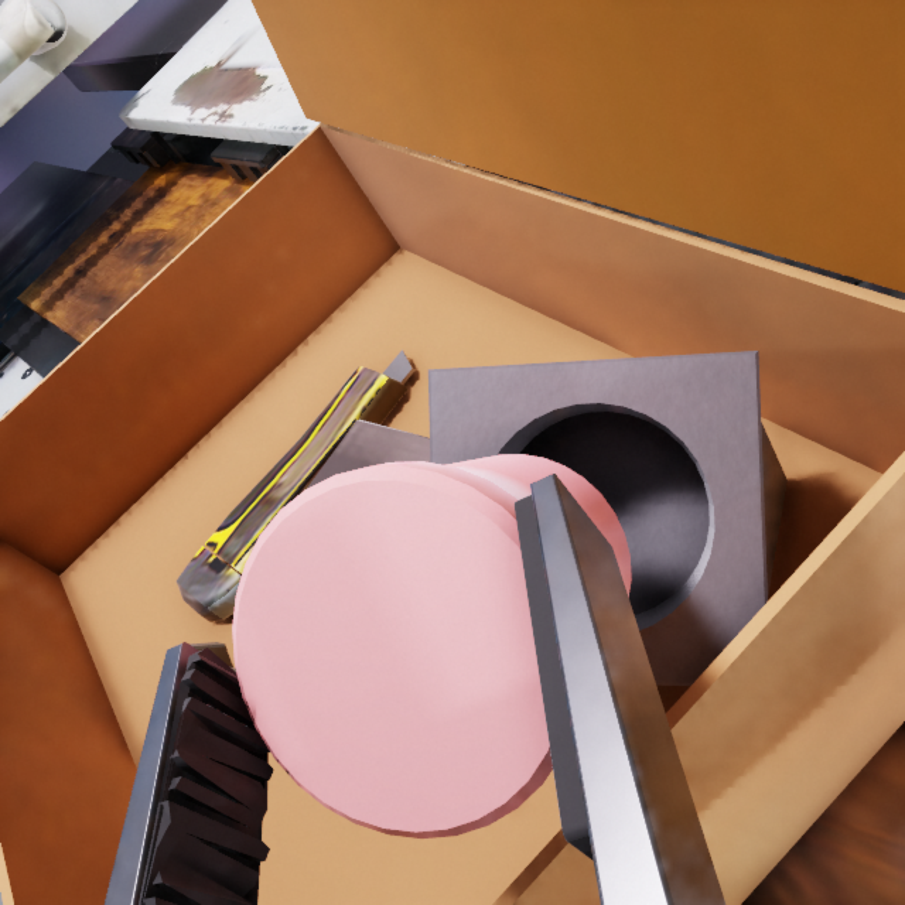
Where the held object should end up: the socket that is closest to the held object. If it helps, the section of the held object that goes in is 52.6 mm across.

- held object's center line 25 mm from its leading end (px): [484, 590]
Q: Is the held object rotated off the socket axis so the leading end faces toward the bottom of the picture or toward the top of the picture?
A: up
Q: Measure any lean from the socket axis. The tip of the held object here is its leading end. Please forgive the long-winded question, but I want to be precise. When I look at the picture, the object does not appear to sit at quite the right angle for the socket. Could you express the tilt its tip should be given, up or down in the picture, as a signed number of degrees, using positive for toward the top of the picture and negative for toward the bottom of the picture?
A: -5°
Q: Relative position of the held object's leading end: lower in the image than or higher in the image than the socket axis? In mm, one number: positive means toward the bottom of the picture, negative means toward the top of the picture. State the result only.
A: 10.7
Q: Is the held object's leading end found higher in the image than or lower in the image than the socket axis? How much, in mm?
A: 10.7 mm lower
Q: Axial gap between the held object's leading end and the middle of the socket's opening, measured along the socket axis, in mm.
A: Hard to tell when looking along the axis: about 0 to 18 mm. A side view would settle it.
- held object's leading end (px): [516, 567]
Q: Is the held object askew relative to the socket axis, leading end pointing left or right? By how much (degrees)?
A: 6 deg right
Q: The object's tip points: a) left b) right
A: b
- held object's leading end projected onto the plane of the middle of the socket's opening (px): [520, 565]
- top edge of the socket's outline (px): [592, 402]
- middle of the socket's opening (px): [592, 520]
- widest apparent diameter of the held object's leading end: 229 px
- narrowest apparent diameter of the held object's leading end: 213 px
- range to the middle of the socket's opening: 20.7 cm
